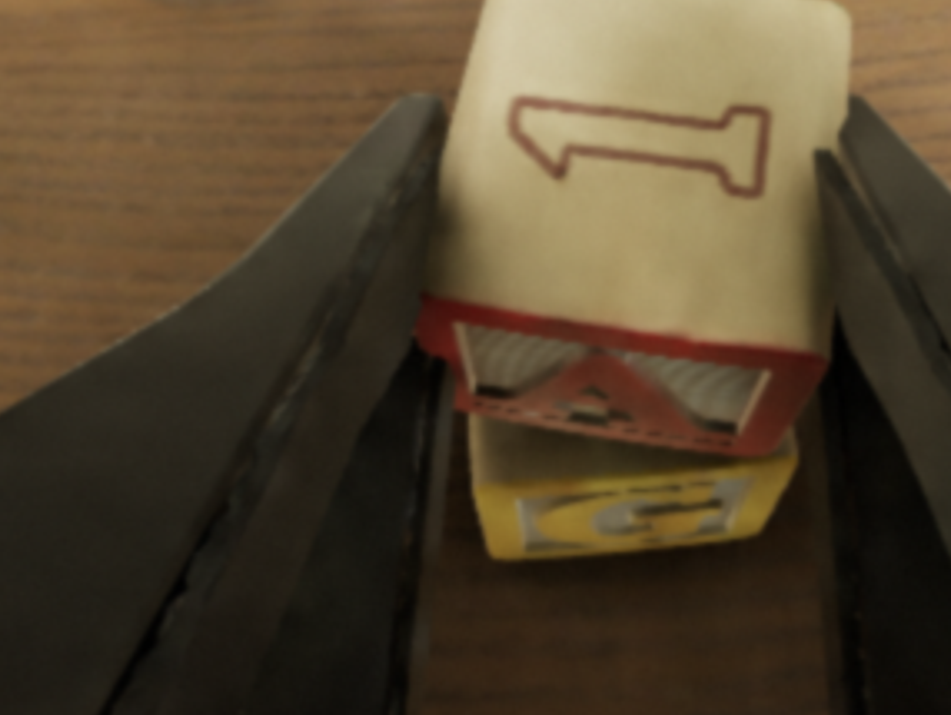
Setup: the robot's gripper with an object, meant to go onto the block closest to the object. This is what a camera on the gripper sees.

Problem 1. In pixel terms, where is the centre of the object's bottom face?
(629, 288)

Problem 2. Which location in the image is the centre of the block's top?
(621, 330)

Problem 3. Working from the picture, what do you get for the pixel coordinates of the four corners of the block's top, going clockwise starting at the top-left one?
(463, 204), (744, 183), (799, 459), (477, 490)

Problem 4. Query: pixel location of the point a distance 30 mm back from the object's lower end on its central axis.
(648, 138)

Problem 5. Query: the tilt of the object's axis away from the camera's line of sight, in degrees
22°

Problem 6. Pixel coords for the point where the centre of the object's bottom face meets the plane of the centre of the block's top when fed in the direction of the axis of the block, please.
(627, 306)

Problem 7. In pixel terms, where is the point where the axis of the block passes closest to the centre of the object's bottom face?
(623, 312)

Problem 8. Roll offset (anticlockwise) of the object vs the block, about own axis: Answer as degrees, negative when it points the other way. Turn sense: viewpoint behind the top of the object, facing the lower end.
-15

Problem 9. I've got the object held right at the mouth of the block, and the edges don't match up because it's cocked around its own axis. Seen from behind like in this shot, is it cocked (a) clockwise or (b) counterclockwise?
a

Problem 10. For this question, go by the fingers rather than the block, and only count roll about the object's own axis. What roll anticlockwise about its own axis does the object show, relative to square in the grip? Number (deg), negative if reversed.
-9

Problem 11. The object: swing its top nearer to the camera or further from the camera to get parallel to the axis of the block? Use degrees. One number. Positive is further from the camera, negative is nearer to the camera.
5

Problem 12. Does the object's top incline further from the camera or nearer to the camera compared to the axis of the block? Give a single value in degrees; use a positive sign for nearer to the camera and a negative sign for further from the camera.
5

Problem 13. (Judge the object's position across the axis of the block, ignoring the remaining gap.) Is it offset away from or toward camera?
Away
